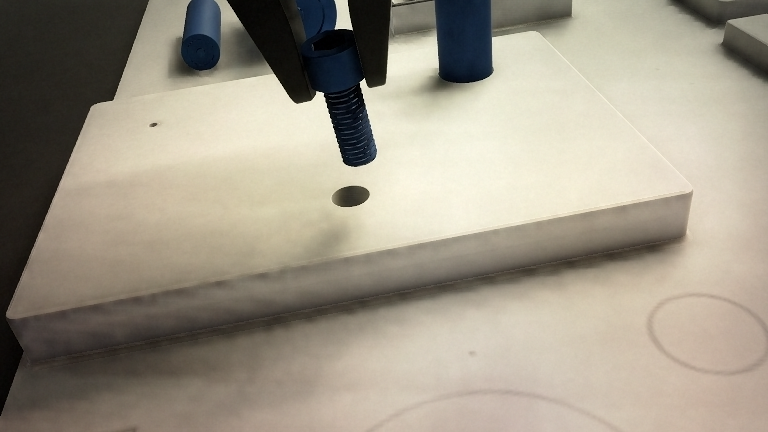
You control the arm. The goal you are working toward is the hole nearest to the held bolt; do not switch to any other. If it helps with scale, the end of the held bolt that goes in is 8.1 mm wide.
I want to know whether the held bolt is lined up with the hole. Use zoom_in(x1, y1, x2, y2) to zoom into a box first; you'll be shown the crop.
zoom_in(210, 10, 450, 250)
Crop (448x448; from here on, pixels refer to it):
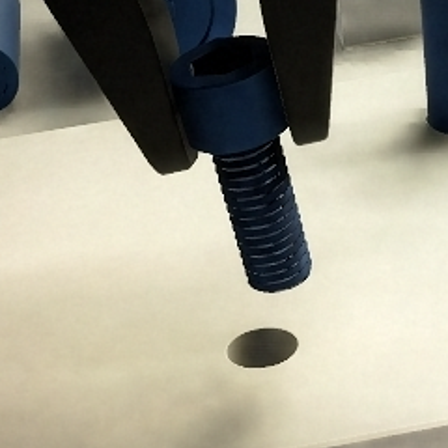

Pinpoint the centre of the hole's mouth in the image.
(261, 347)

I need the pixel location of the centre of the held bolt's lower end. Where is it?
(280, 275)

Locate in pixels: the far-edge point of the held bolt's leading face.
(277, 257)

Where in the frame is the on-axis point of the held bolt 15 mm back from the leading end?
(251, 168)

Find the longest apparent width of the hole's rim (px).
71

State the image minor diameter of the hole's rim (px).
38

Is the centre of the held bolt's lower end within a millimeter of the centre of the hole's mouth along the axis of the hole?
No

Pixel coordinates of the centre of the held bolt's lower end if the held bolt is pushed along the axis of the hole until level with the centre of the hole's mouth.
(292, 352)

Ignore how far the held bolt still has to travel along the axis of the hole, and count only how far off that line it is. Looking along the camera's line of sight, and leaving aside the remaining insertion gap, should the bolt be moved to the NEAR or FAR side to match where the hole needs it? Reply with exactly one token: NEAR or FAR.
FAR

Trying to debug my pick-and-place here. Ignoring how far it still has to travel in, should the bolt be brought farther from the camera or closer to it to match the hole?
Farther

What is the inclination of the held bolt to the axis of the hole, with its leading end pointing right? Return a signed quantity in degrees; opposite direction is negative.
6

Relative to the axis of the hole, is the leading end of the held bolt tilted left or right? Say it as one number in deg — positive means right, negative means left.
6

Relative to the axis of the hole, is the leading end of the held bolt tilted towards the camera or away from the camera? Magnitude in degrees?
3 deg away

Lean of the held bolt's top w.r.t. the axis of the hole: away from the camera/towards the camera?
Towards
